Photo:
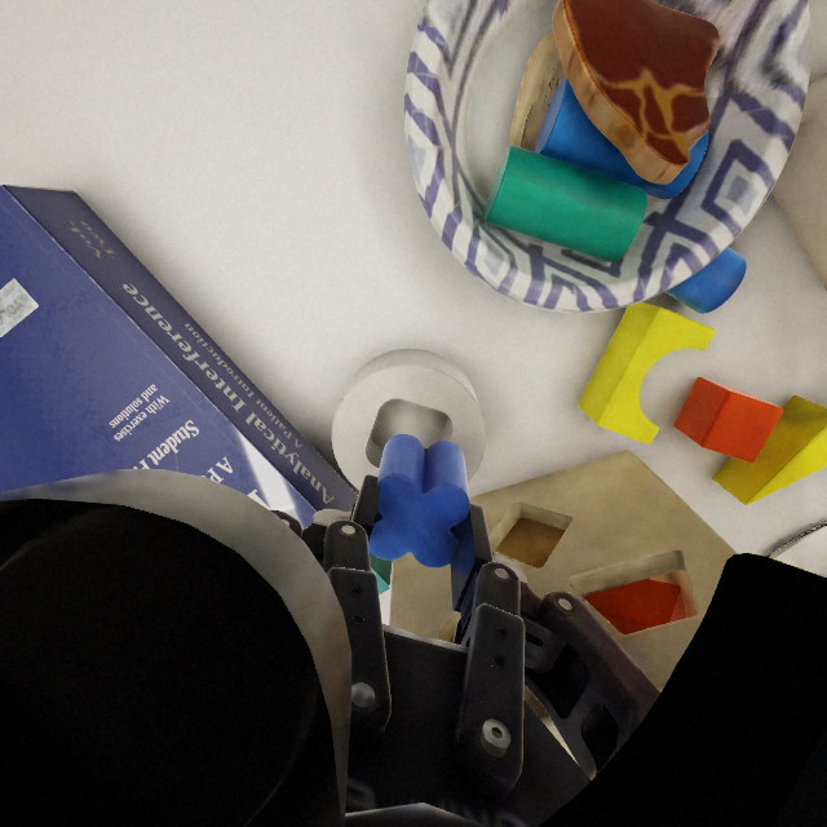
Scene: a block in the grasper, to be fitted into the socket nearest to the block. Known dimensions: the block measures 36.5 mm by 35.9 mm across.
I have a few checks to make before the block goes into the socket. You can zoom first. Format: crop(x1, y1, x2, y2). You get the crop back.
crop(350, 350, 550, 550)
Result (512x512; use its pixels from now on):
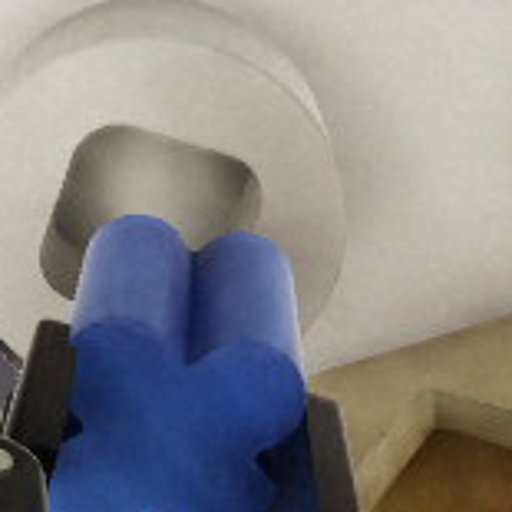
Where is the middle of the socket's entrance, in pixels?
(150, 229)
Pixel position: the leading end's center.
(178, 317)
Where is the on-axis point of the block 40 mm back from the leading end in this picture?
(170, 442)
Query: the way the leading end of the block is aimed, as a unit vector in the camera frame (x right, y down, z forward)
[0.04, -0.33, 0.94]
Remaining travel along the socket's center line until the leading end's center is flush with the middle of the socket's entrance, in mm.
19 mm
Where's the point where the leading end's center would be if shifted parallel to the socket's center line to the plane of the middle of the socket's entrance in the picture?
(178, 271)
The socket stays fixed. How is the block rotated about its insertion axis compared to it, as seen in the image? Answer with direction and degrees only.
counterclockwise 8 degrees
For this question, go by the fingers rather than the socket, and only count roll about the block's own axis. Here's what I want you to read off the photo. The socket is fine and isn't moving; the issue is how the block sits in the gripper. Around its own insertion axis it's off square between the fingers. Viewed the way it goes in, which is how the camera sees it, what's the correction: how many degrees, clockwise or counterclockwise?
7 degrees clockwise
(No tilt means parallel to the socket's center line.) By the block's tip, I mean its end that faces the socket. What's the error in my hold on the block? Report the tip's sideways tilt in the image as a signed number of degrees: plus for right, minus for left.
2°
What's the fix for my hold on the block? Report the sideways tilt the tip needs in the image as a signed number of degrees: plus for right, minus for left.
-2°
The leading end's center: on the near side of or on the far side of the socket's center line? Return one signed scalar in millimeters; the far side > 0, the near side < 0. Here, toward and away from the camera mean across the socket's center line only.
+8
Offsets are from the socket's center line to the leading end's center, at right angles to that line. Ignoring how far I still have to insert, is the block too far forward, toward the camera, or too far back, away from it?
It's too far back.
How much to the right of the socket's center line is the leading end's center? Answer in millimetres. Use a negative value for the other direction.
+5
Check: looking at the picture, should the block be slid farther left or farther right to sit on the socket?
Farther left
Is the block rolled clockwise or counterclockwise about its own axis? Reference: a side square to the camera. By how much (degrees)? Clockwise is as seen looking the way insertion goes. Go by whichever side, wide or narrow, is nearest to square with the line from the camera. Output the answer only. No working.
clockwise, 7°
